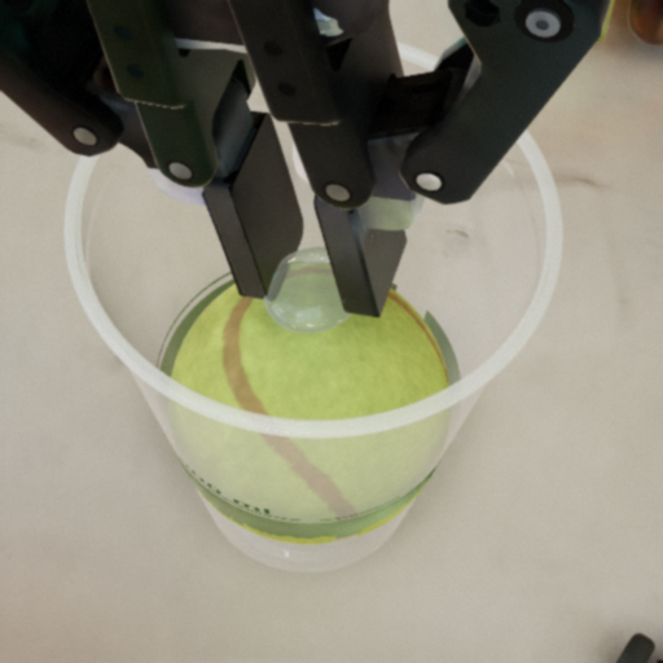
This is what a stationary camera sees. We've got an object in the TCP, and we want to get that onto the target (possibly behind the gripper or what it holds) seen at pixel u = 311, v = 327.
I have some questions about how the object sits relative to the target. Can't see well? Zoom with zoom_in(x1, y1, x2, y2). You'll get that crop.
zoom_in(240, 230, 430, 420)
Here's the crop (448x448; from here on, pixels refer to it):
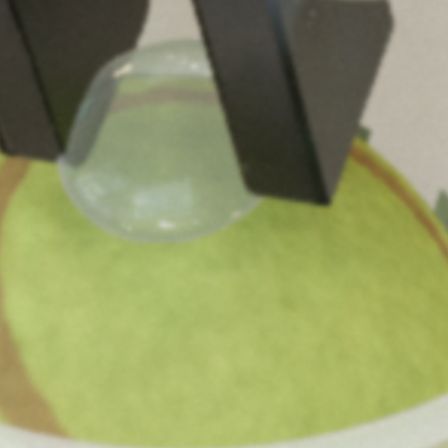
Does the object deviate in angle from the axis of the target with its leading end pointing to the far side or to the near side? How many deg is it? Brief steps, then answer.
Leading end at (179, 160)
10 mm back along its center line: (157, 91)
If it were straight, that would be at (180, 95)
The difference has a component of 4.8 px to the far side
At about 9.56 px/mm, that's 4.8 / 9.56 = 0.5 mm
Its rear end leans asin(0.5 / 10) = 3° that way, so its leading end points to the near side
Answer: 3° to the near side
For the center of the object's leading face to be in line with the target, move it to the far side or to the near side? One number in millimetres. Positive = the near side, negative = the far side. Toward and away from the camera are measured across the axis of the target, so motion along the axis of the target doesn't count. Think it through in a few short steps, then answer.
Leading end at (179, 160), target at (169, 229)
Gap along the axis ≈ 8.0 mm
Pushed straight on, it lands at (178, 209)
Its miss has a component of 19.3 px to the far side
Scale that way ≈ 9.35 px/mm
Offset = 19.3 / 9.35 = 2.1 mm
Answer: +2.1
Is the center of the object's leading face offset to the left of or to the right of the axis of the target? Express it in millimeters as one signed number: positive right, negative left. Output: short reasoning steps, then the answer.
Leading end at (179, 160), target at (169, 229)
Gap along the axis ≈ 8.0 mm
Pushed straight on, it lands at (178, 209)
Its miss has a component of 8.2 px right
Scale that way ≈ 11.06 px/mm
Offset = 8.2 / 11.06 = 0.7 mm
Answer: +0.7
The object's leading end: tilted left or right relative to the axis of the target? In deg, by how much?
12° right
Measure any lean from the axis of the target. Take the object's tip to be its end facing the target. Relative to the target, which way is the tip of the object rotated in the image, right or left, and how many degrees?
Right, 12 degrees
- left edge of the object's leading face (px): (69, 171)
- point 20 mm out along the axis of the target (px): (172, 101)
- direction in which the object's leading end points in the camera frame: [0.18, 0.57, 0.80]
